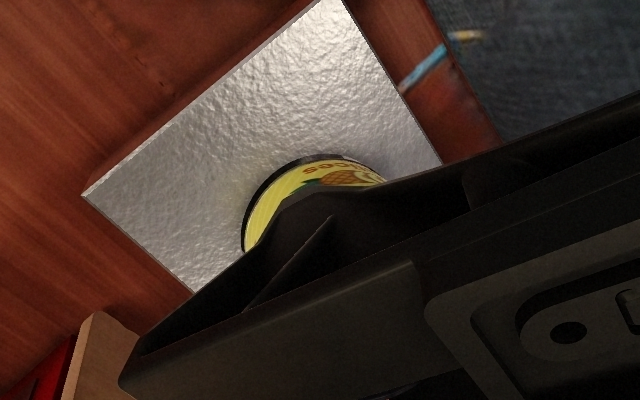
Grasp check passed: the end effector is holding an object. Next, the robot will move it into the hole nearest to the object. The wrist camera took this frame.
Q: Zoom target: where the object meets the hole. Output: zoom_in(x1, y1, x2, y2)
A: zoom_in(130, 50, 440, 360)
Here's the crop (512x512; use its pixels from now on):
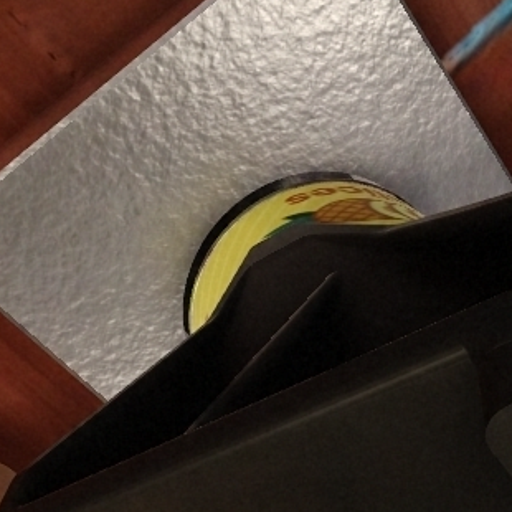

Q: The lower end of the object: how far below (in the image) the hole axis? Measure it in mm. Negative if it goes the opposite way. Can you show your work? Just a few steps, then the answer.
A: Leading end at (323, 309), hole at (315, 300)
Gap along the axis ≈ 6.9 mm
Pushed straight in, it lands at (314, 299)
Its miss has a component of 1.4 px up in the image
Scale that way ≈ 3.75 px/mm
Offset = 1.4 / 3.75 = 0.4 mm
Final answer: -0.4

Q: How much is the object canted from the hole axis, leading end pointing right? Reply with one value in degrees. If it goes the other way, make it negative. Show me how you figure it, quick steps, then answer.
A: Leading end at (323, 309)
10 mm back along its center line: (336, 326)
If it were straight, that would be at (339, 324)
The difference has a component of 2.4 px left
At about 4.13 px/mm, that's 2.4 / 4.13 = 0.6 mm
Its tail end leans asin(0.6 / 10) = 3° that way, so its leading end points right
Final answer: +3

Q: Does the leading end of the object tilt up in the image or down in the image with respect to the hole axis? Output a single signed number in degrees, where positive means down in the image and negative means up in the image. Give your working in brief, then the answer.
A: Leading end at (323, 309)
10 mm back along its center line: (336, 326)
If it were straight, that would be at (339, 324)
The difference has a component of 1.1 px down in the image
At about 4.04 px/mm, that's 1.1 / 4.04 = 0.3 mm
Its tail end leans asin(0.3 / 10) = 2° that way, so its leading end points up in the image
Final answer: -2
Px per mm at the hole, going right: 3.8
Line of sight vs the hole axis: 29°
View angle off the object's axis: 29°
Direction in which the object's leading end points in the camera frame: [-0.28, -0.32, 0.91]
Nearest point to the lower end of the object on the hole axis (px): (325, 310)
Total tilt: 4°
